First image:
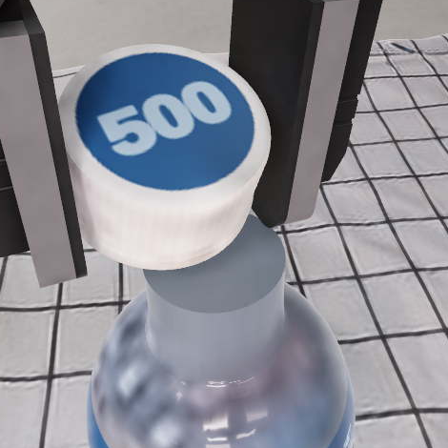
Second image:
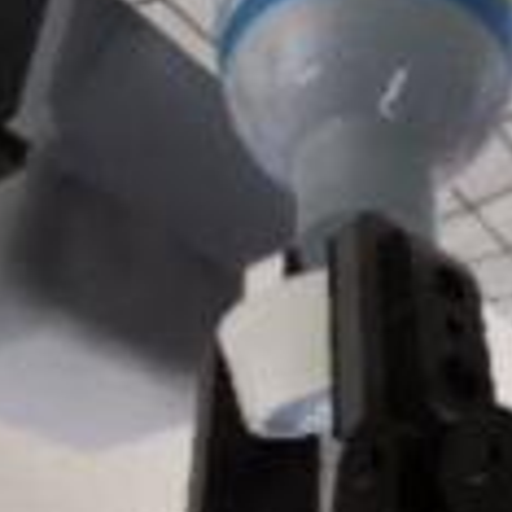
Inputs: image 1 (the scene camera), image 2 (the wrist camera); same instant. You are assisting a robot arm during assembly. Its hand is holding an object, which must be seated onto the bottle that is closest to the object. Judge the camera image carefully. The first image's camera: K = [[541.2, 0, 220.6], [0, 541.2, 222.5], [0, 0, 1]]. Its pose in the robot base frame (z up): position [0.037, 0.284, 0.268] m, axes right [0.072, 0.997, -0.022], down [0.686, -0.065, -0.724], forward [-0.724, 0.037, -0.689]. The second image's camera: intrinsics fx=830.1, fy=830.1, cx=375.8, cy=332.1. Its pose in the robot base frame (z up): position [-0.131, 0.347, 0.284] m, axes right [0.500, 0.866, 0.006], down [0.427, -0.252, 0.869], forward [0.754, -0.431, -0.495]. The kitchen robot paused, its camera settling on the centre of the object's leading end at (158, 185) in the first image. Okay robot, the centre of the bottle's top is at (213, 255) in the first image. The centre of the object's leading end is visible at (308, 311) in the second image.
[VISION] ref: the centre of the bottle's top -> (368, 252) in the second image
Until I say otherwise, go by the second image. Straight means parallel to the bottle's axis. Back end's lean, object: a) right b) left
a
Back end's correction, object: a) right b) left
b
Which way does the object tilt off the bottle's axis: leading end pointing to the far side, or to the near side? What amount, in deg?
9 degrees to the near side
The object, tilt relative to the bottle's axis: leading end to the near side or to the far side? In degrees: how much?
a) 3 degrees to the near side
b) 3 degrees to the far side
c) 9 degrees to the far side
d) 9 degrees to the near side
d
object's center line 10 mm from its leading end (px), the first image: (163, 147)
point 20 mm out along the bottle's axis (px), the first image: (209, 163)
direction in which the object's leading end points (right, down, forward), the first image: [-0.18, 0.50, 0.85]
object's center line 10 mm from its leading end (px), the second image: (325, 365)
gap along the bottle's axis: 12 mm
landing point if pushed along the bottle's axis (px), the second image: (311, 252)
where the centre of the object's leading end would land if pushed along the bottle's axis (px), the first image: (165, 237)
